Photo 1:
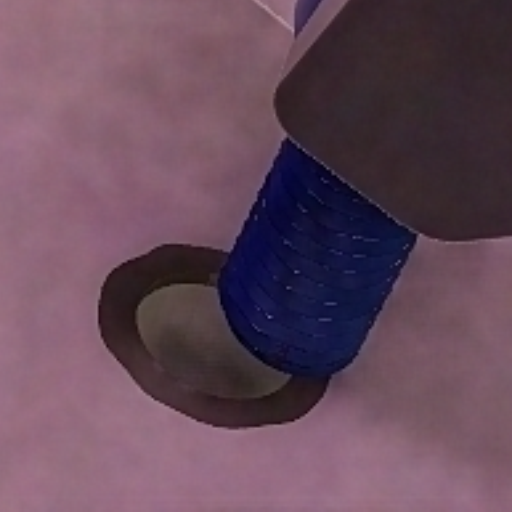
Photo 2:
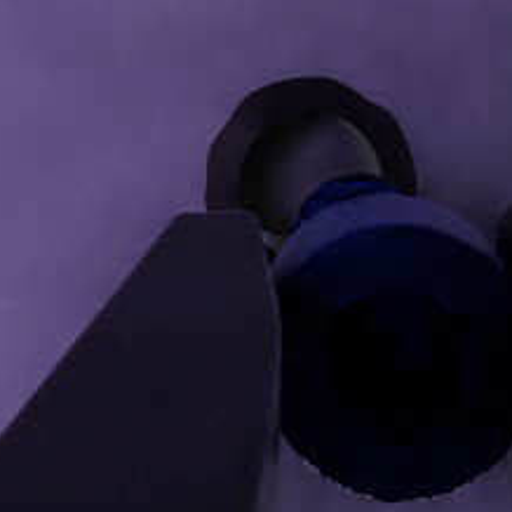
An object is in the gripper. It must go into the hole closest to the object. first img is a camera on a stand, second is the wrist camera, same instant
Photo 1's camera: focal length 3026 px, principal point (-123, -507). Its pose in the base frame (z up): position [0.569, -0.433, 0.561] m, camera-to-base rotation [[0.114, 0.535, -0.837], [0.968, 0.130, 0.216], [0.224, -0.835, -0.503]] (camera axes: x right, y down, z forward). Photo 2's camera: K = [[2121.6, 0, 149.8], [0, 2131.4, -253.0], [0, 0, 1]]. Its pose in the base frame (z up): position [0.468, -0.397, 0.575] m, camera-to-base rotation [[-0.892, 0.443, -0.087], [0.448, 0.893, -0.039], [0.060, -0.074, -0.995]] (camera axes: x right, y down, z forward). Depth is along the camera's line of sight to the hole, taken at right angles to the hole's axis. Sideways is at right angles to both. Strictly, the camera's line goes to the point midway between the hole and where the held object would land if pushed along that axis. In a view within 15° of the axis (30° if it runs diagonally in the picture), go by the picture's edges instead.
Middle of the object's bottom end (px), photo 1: (288, 314)
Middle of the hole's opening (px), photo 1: (216, 334)
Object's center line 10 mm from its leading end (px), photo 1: (347, 196)
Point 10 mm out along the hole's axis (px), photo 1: (271, 199)
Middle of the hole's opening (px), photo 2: (311, 186)
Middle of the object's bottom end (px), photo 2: (359, 241)
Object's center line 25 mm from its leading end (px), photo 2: (386, 346)
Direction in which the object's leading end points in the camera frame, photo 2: [0.05, 0.03, 1.00]
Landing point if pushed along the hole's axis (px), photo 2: (357, 239)
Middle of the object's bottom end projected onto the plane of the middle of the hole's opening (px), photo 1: (283, 324)
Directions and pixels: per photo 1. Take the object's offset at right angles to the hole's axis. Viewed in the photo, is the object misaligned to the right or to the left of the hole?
Right
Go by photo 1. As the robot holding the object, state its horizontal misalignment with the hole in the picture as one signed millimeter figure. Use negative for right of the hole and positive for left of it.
-3 mm
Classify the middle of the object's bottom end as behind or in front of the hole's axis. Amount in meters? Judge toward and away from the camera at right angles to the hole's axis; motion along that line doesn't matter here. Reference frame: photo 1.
Behind, 0.003 m
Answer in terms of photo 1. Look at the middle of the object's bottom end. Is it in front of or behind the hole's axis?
Behind
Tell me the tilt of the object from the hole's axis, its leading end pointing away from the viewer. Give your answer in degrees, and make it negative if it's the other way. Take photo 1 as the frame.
6
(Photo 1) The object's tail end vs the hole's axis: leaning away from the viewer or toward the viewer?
Toward
